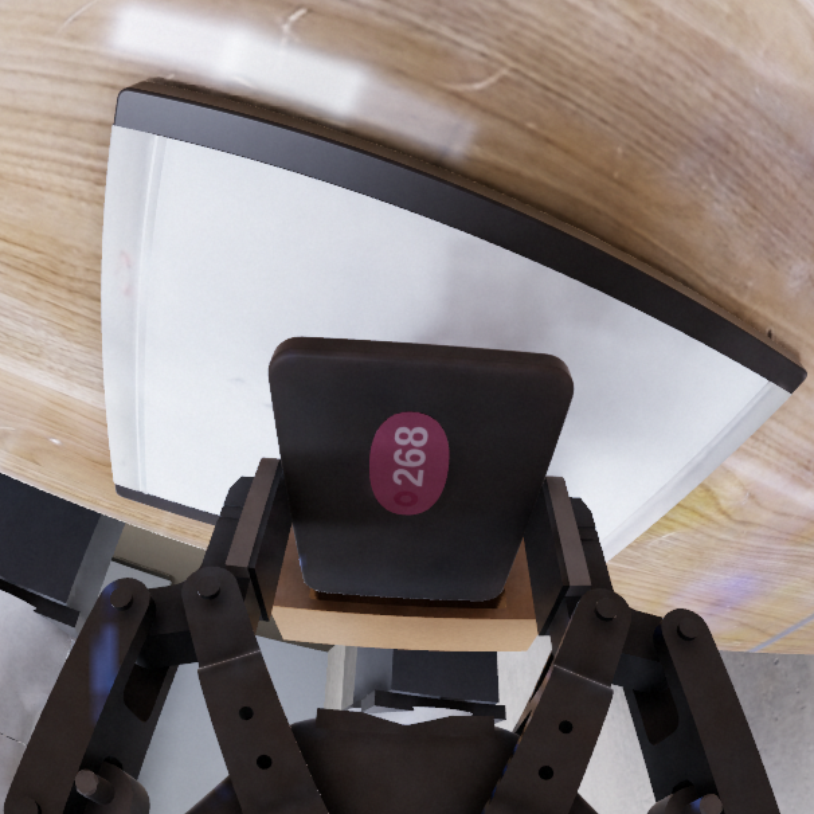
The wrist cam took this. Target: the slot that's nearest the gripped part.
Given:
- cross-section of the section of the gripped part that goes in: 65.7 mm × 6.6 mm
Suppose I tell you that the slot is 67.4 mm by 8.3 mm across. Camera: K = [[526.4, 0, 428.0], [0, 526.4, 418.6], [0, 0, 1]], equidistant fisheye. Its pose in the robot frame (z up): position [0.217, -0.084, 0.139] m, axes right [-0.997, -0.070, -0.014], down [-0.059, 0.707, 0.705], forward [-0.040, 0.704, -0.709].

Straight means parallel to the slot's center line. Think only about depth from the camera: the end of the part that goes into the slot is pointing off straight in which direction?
Toward the camera
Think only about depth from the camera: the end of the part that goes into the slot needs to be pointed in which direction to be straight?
Away from the camera
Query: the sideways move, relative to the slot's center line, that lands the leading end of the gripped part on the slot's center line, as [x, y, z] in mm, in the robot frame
[-1.9, 0.0, 0.6]
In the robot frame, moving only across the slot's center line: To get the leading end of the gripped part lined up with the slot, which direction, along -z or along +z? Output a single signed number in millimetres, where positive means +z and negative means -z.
0.6
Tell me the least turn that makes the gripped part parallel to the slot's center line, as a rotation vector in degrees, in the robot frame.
[-3, 0, 0]
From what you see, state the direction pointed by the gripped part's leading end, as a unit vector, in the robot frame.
[0.01, 1.00, 0.05]
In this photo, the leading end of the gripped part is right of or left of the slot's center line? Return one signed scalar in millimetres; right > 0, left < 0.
-1.9
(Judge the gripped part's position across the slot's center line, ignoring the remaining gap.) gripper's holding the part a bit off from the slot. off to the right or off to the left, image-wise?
to the left
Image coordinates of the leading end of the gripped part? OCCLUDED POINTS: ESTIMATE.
x=403, y=590
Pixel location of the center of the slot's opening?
x=408, y=595
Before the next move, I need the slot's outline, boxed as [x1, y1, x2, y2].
[308, 577, 506, 608]
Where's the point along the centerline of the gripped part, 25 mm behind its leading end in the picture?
x=406, y=551
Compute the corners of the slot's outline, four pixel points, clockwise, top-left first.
x=312, y=577, x=505, y=587, x=506, y=608, x=308, y=598
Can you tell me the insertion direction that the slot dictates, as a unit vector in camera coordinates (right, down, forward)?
[-0.07, 0.71, 0.70]
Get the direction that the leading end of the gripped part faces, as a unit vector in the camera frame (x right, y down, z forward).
[-0.08, 0.74, 0.67]
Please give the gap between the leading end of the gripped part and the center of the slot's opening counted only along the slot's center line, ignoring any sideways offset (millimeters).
2.0
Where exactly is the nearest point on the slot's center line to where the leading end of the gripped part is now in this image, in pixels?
x=408, y=592
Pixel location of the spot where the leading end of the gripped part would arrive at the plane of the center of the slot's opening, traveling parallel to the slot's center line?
x=402, y=593
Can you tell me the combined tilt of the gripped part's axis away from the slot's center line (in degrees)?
2.6
